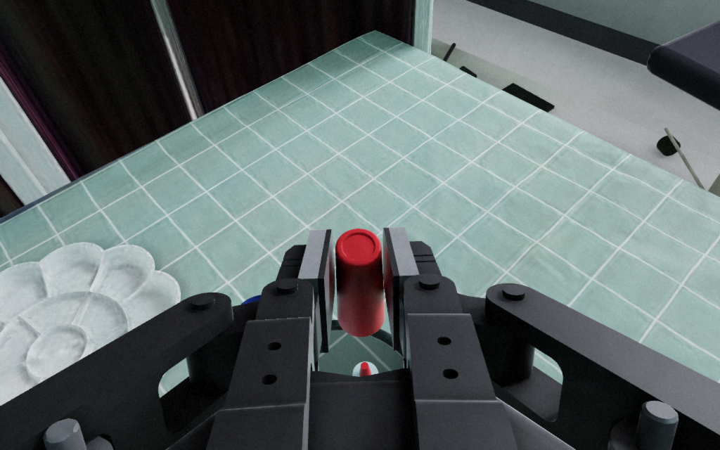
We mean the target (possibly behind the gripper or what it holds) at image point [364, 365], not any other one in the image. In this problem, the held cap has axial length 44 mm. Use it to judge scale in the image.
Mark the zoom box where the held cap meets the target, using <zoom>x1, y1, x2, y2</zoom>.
<zoom>320, 250, 470, 400</zoom>
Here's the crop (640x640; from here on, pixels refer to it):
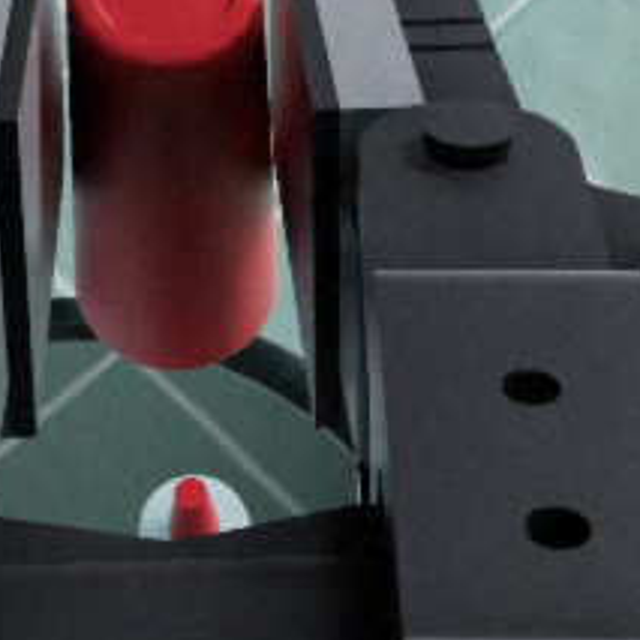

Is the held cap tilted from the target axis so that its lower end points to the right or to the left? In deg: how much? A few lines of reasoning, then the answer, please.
Lower end at [176, 276]
30 mm back along its center line: [168, 91]
If it were straight, that would be at [157, 67]
The difference has a component of 9.0 px to the right
At about 13.66 px/mm, that's 9.0 / 13.66 = 0.7 mm
Its tail end leans asin(0.7 / 30) = 1° that way, so its lower end points to the left
So: 1° left

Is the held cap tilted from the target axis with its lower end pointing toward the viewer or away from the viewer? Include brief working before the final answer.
If it were straight, the held cap would be seen about 30° from end-on
It's seen about 26° from end-on
Its tail end leans 30 - 26 = 4° toward the viewer, so its lower end points away from the viewer
So: Away

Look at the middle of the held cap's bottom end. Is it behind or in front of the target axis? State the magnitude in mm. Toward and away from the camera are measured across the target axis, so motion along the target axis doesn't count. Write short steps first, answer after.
Lower end at [176, 276], target at [191, 493]
Gap along the axis ≈ 23.9 mm
Pushed straight on, it lands at [188, 408]
Its miss has a component of 84.5 px away from the viewer
Scale that way ≈ 10.16 px/mm
Offset = 84.5 / 10.16 = 8.3 mm
So: 8.3 mm behind

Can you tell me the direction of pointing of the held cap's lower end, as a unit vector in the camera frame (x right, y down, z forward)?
[0.02, 0.60, 0.80]

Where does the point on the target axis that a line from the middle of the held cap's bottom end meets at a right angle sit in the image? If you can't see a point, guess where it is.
[178, 366]

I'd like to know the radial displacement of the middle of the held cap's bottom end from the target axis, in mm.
8.3
